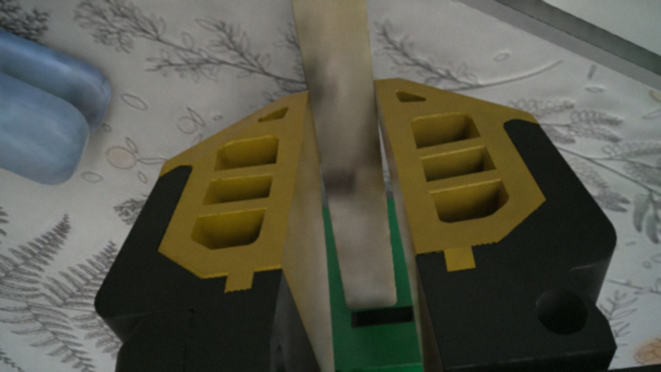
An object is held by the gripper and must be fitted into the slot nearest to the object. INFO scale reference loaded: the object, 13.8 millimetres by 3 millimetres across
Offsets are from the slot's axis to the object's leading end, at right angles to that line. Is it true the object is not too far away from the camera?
No
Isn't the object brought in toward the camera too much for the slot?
No
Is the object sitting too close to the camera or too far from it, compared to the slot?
Too far
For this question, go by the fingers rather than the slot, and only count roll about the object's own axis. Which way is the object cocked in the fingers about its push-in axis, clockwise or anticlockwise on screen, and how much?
clockwise, 2°
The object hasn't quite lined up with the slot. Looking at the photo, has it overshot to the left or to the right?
It has overshot to the left.
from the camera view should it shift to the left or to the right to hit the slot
to the right
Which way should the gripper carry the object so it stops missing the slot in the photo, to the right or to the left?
It should carry it to the right.
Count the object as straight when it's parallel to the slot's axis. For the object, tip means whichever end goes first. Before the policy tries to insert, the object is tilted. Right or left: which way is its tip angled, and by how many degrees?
Left, 4 degrees
